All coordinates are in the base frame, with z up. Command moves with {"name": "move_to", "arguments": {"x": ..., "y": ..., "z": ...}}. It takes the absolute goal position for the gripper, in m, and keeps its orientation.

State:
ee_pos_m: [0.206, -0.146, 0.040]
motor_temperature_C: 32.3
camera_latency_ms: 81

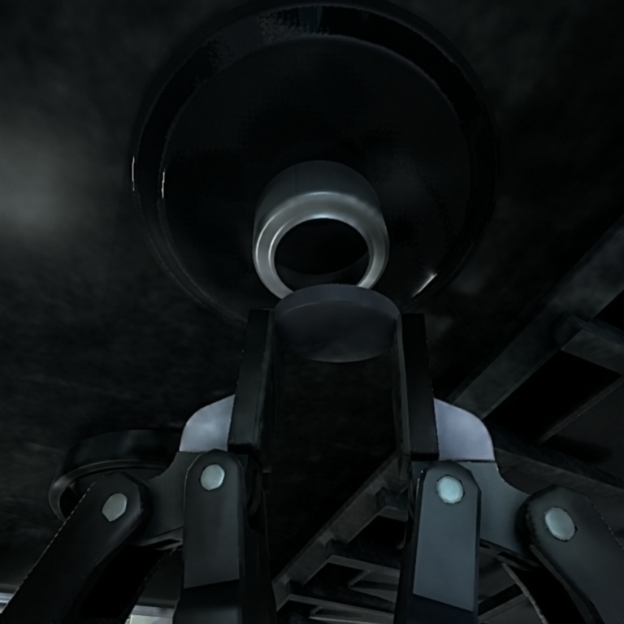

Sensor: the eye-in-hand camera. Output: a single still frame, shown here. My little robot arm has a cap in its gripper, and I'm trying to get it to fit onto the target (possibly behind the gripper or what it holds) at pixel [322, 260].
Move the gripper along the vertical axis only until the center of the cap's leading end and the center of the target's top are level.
{"name": "move_to", "arguments": {"x": 0.206, "y": -0.146, "z": 0.013}}
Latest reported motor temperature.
32.3 C
